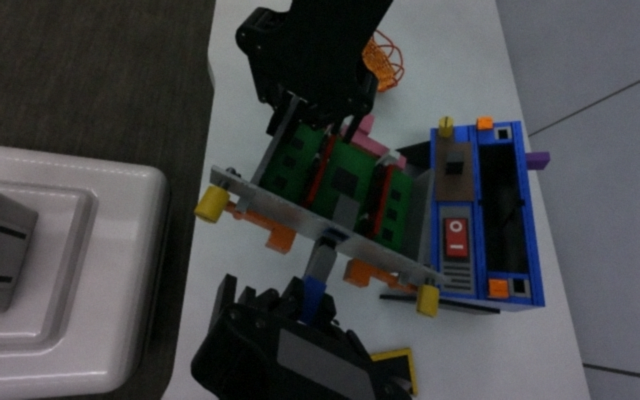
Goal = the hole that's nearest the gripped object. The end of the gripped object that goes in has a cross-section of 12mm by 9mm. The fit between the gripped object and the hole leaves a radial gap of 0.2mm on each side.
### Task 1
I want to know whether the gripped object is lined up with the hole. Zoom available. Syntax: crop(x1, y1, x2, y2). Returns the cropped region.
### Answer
crop(280, 220, 390, 330)
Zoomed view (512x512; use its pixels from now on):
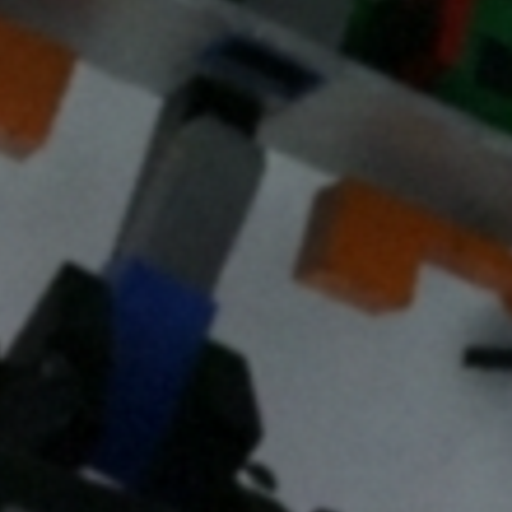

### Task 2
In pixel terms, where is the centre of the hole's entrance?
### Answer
x=262, y=69

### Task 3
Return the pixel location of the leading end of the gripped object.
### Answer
x=228, y=134

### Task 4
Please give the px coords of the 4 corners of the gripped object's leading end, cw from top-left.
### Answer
x=185, y=119, x=207, y=110, x=271, y=149, x=248, y=156

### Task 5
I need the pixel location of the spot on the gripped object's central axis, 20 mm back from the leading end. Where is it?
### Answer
x=170, y=261

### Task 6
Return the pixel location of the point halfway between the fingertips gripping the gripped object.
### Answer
x=123, y=360

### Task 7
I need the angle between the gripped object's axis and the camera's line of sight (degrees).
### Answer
72

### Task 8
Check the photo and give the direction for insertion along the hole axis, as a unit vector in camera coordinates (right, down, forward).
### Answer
[0.30, -0.82, 0.48]

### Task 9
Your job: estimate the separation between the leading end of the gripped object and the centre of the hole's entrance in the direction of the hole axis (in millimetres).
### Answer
12

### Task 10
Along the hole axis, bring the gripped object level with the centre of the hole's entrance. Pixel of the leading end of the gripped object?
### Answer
x=251, y=59

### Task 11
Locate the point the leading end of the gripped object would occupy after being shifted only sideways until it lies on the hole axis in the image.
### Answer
x=239, y=143

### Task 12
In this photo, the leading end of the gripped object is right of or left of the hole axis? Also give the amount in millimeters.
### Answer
2 mm left

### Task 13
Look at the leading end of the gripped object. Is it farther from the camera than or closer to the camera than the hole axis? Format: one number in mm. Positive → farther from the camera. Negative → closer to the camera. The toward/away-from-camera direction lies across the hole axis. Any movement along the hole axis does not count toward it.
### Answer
-2

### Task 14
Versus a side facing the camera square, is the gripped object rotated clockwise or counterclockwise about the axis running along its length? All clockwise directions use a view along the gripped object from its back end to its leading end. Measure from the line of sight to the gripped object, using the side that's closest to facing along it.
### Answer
Clockwise

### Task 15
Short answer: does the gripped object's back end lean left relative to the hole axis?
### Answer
Yes
